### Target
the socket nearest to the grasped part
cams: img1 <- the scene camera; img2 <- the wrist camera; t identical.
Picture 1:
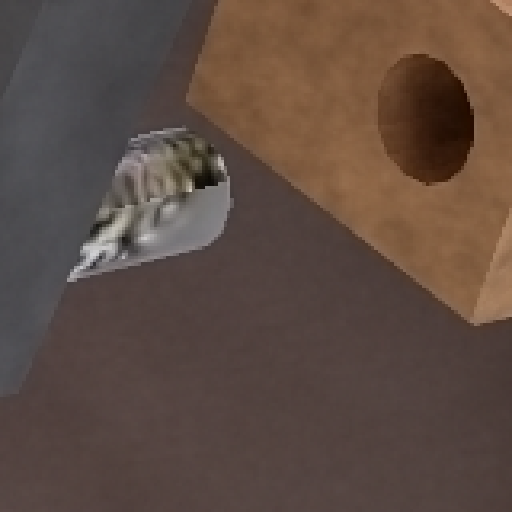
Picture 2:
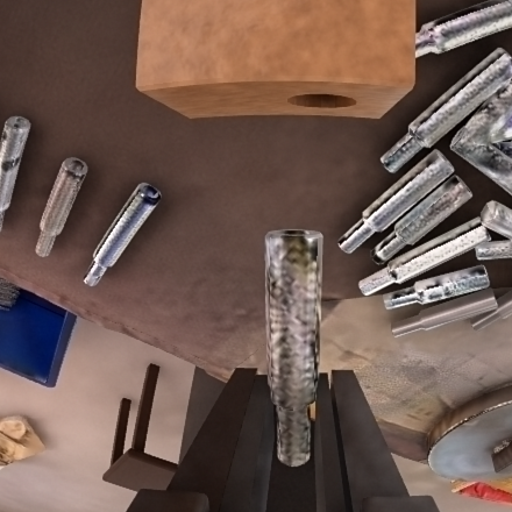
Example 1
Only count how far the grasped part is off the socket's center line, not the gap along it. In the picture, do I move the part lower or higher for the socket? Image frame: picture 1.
Move it higher in the picture.

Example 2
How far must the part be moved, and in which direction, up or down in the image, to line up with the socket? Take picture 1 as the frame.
1 mm up

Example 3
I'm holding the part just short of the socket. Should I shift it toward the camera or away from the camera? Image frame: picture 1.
I should shift it toward the camera.

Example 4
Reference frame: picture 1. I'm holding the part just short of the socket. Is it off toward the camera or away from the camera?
It's off away from the camera.
